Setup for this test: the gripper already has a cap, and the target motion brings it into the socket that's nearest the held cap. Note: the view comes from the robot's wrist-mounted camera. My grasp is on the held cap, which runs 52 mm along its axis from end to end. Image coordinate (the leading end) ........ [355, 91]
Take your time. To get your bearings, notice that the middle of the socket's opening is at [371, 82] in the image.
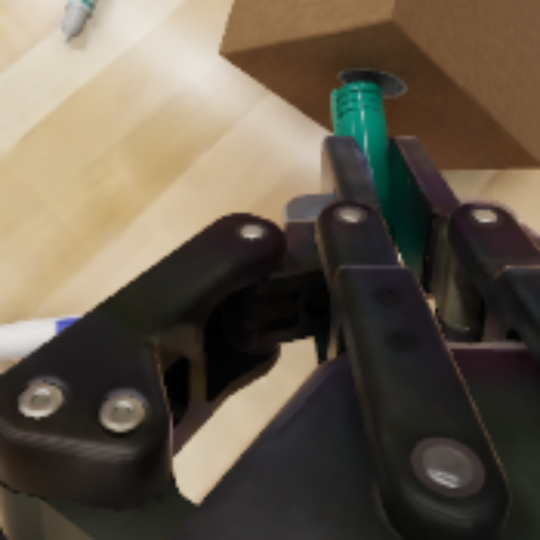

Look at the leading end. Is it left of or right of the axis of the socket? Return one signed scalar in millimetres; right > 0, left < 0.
-3.6
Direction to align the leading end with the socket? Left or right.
right
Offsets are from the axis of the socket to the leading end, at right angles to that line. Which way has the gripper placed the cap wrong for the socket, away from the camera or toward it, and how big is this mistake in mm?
Toward the camera, 3.0 mm.
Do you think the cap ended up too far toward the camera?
Yes
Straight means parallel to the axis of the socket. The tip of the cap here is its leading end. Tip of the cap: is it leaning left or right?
Left.
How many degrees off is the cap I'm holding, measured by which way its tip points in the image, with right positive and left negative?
-15.9°
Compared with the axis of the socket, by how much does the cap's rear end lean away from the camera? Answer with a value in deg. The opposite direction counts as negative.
-1.5
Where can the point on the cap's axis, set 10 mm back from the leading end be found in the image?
[359, 126]
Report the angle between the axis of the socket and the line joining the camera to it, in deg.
64.5°
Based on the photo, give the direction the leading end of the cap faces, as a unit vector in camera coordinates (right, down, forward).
[-0.02, -0.91, 0.42]
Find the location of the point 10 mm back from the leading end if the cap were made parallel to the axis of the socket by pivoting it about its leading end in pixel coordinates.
[348, 125]
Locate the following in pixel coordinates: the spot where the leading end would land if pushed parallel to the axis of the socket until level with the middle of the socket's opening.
[358, 75]
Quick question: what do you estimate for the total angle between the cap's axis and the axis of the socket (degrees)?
16.0°
